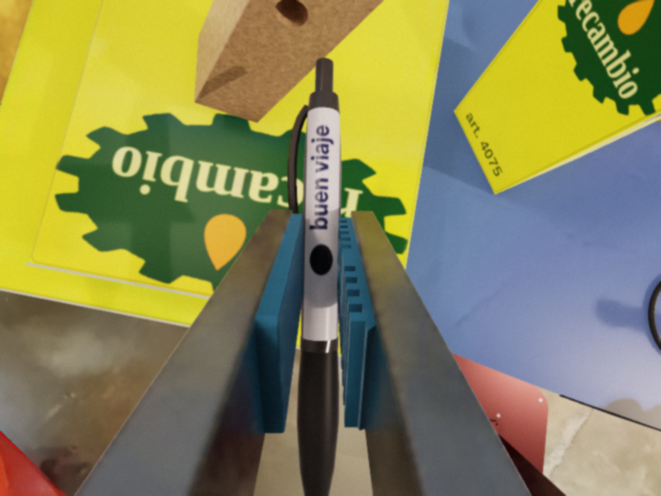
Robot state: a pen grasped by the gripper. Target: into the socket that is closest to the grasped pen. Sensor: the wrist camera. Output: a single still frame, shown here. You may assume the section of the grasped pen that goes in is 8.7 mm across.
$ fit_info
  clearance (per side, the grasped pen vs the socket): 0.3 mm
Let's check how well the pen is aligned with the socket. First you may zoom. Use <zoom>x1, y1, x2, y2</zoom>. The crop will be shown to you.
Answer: <zoom>220, 0, 430, 210</zoom>
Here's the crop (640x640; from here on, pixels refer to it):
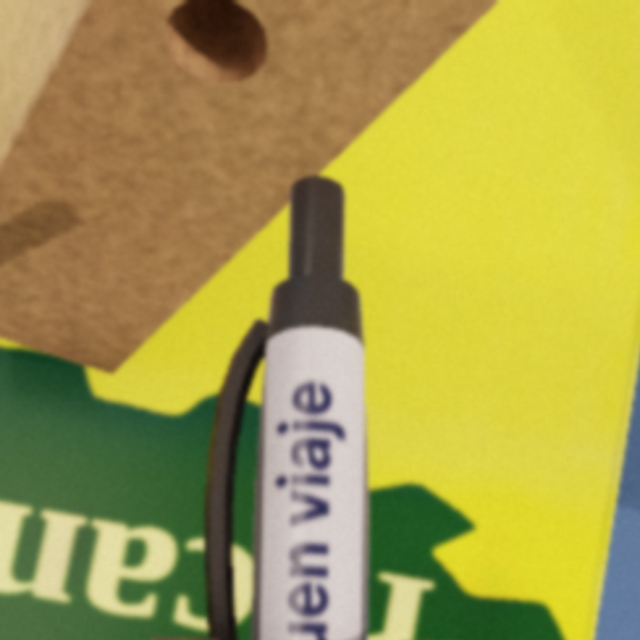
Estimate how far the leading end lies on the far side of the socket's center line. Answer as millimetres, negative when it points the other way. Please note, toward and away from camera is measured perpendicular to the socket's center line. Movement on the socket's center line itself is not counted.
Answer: 2
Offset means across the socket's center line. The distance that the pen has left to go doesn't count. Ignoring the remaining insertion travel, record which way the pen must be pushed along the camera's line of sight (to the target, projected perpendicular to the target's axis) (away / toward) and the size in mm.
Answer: Toward, 2 mm
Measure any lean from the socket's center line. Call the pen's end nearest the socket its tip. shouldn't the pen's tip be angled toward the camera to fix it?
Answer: no
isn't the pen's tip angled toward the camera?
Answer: yes
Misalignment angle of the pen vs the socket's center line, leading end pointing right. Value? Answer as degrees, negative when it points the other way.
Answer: -0.6
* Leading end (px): (317, 193)
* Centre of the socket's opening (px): (216, 42)
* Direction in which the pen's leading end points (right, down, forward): [0.02, -1.00, 0.04]
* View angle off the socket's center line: 48.2°
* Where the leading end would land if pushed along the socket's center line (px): (320, 73)
